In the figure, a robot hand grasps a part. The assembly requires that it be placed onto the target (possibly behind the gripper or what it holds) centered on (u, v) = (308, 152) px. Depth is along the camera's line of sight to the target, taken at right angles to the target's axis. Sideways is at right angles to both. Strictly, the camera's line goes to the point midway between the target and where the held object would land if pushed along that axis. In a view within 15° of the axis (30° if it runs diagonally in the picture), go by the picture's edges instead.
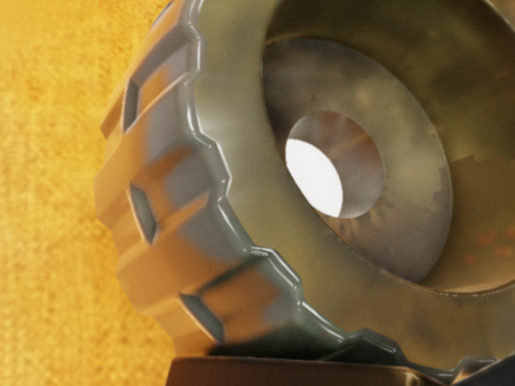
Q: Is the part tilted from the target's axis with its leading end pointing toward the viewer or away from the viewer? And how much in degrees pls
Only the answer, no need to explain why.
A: 1° toward
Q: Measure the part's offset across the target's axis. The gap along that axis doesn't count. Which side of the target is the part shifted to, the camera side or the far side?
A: The camera side, 8.2 mm.
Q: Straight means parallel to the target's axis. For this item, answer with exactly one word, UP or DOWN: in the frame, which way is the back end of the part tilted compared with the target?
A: DOWN
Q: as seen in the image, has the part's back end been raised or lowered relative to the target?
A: it's been lowered.
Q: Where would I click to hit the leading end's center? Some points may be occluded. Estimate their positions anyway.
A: (295, 188)
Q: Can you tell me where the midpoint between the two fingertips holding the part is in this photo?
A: (283, 165)
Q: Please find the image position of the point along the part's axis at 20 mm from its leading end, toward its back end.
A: (369, 142)
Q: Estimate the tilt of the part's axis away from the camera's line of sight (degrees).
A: 33
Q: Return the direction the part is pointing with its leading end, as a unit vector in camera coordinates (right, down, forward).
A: [-0.38, 0.38, 0.84]
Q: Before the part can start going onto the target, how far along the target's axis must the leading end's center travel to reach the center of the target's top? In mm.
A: 3.3 mm
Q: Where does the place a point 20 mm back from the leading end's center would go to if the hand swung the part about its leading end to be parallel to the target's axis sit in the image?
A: (365, 139)
